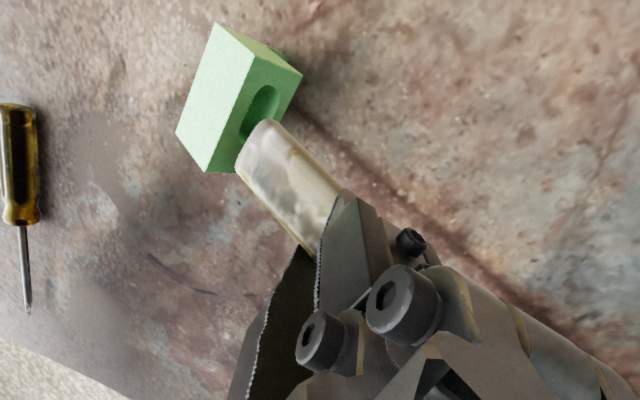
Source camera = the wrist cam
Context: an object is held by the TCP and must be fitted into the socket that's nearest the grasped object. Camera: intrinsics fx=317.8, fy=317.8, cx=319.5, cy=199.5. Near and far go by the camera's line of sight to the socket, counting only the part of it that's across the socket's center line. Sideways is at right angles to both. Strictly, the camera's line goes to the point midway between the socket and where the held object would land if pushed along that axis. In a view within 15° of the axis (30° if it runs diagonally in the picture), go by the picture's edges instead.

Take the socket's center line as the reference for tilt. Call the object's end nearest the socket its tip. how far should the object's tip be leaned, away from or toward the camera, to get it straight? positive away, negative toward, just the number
+7°
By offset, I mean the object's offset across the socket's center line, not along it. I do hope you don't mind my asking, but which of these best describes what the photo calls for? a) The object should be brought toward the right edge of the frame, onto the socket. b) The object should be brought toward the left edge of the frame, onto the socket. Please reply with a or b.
a
